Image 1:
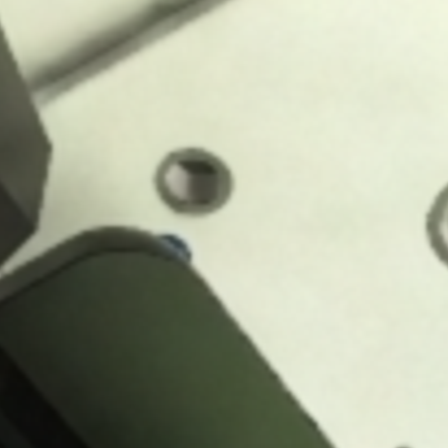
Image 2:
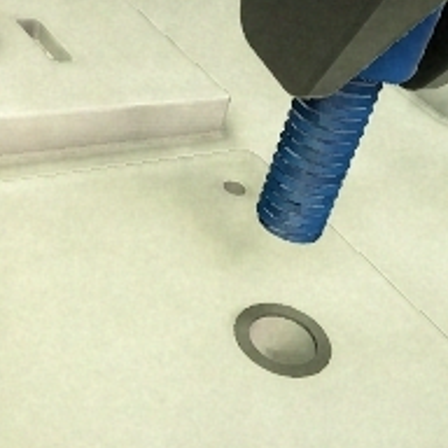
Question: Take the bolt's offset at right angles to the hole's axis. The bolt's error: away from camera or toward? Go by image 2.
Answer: Away from the camera.
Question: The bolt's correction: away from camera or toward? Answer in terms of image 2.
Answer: Toward the camera.
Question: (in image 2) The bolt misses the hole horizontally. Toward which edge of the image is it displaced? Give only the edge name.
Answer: left
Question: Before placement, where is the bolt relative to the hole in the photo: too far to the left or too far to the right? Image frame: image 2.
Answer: It's too far to the left.
